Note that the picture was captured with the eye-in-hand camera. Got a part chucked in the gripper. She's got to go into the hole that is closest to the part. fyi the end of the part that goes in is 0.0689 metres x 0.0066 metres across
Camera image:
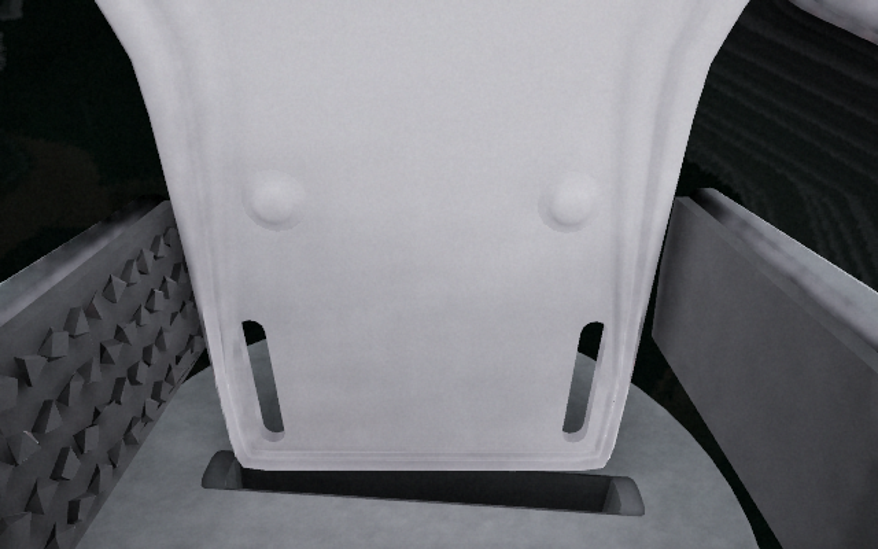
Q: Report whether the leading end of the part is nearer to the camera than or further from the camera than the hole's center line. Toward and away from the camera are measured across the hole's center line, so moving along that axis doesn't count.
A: further

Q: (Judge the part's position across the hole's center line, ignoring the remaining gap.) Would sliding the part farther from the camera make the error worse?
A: Yes

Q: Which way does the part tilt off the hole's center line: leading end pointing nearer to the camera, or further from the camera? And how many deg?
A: nearer, 1 degree

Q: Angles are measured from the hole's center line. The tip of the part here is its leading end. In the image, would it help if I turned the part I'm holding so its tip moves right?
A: No

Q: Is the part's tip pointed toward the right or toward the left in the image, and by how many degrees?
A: Toward the right, 3°

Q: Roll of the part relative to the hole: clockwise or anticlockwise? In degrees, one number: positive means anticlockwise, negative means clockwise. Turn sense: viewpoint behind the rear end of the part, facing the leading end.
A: 1

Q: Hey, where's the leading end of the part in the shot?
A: [423, 459]

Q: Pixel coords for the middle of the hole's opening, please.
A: [425, 482]

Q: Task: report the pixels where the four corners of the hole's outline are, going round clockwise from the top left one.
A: [236, 453], [613, 477], [624, 513], [221, 487]

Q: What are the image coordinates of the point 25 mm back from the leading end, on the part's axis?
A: [423, 345]

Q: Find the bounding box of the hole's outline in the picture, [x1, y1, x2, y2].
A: [221, 453, 624, 513]

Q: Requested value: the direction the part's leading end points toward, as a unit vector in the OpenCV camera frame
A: [-0.01, 0.89, 0.46]

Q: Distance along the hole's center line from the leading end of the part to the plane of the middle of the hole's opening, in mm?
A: 2.6 mm

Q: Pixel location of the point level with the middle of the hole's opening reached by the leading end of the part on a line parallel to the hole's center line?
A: [423, 470]

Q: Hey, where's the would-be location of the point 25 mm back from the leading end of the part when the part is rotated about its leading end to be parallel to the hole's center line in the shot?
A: [432, 347]

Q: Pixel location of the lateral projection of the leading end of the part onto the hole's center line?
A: [425, 471]
